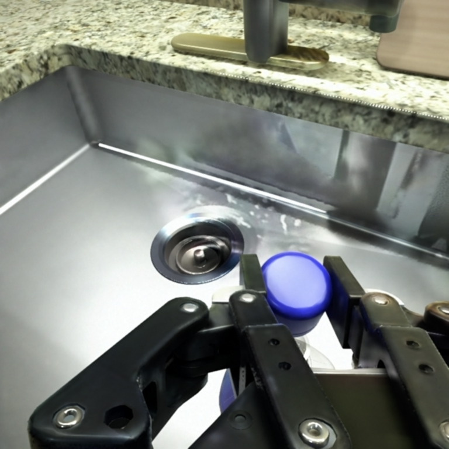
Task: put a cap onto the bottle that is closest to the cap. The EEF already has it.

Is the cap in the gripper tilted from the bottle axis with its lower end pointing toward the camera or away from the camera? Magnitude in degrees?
away, 7°
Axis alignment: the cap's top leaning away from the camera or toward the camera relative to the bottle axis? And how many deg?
toward, 7°
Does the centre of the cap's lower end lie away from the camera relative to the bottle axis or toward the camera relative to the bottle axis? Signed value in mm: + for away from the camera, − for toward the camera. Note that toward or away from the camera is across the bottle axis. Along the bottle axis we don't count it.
2.7
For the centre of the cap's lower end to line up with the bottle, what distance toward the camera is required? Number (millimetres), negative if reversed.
2.7
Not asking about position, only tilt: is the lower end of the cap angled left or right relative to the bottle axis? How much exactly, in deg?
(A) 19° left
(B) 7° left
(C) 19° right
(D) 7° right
B
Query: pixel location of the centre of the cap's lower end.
(287, 304)
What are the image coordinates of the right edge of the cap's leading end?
(321, 310)
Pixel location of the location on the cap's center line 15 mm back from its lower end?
(293, 289)
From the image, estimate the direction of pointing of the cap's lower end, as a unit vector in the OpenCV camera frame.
[-0.03, 0.59, 0.81]
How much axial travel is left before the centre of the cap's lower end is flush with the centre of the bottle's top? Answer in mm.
31.7 mm
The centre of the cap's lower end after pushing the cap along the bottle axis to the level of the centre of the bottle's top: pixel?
(284, 339)
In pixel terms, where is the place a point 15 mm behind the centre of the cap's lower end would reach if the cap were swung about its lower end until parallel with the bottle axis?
(288, 284)
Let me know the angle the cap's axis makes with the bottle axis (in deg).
10°
